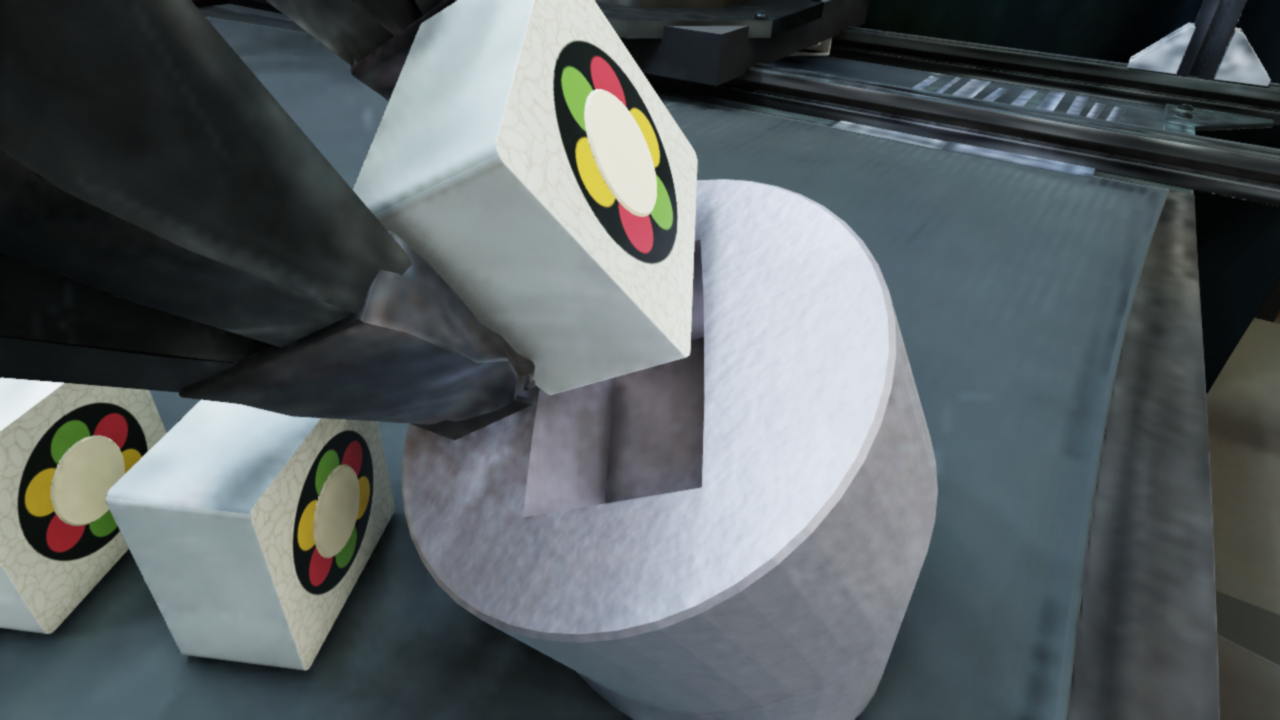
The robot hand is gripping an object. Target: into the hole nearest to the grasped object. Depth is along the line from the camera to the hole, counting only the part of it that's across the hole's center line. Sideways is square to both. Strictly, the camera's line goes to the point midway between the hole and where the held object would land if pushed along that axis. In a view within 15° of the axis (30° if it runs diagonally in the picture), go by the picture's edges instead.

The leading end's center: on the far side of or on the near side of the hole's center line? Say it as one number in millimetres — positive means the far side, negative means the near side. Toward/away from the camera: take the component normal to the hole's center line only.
9.9
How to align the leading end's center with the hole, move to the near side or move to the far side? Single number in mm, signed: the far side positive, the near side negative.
-9.9
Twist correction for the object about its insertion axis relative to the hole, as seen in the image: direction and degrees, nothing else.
counterclockwise 3°
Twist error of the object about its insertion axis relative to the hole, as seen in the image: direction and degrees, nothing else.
clockwise 3°
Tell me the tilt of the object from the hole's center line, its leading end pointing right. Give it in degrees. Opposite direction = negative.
6
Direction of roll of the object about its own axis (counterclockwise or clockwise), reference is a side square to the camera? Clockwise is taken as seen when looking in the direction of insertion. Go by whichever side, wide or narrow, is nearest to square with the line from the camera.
clockwise
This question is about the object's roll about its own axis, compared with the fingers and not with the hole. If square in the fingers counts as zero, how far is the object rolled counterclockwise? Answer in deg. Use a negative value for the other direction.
-1
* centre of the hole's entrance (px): (618,367)
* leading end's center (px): (629,270)
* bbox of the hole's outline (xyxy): [519, 238, 705, 517]
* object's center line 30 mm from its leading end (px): (494,120)
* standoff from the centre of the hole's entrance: 4.9 mm
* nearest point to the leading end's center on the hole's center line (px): (602,347)
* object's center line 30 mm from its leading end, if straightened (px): (518,104)
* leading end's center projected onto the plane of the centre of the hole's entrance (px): (643,291)
